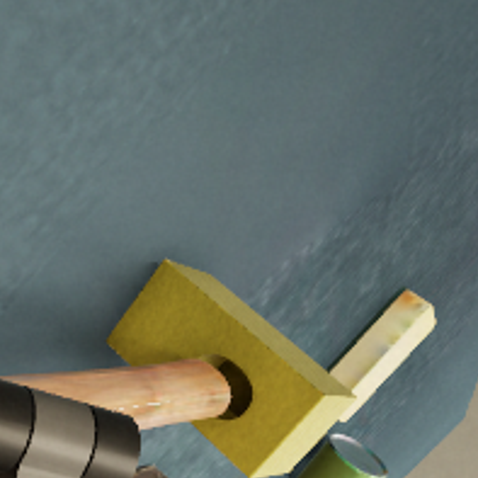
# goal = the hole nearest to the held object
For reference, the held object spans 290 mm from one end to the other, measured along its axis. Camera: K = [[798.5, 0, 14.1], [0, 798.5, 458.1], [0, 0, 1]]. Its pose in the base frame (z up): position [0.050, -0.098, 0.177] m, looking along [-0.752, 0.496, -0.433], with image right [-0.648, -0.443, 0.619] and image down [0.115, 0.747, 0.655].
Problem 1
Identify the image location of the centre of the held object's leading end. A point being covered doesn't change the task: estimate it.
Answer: (202, 387)
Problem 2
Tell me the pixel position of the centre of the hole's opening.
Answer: (218, 386)
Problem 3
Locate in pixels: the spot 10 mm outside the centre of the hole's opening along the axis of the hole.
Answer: (209, 386)
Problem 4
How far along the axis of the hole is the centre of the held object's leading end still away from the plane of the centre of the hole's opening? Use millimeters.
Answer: Unclear at this size: about 0 to 21 mm. A closer look would settle it.
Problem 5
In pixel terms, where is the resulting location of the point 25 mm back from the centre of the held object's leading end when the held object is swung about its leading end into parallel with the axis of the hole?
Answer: (177, 385)
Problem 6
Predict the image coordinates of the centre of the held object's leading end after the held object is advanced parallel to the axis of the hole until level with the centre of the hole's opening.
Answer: (209, 387)
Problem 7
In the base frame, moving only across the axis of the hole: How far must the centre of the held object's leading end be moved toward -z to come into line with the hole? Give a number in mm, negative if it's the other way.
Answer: -3.1
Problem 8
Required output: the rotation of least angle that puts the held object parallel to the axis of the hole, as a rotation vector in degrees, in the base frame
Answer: [0, 3, -5]
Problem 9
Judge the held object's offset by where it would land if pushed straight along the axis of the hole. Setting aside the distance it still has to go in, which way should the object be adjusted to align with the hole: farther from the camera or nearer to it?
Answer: Nearer
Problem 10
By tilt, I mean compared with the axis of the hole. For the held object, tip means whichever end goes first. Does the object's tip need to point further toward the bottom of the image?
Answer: Yes
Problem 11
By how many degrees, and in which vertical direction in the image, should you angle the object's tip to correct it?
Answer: 6° down
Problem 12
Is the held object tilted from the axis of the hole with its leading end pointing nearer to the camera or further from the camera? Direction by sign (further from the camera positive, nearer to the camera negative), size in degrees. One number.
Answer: -1
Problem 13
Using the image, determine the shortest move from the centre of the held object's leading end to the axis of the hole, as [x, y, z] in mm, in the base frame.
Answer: [-0.3, -2.9, 3.1]
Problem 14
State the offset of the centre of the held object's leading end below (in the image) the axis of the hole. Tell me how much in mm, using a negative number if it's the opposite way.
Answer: 0.6
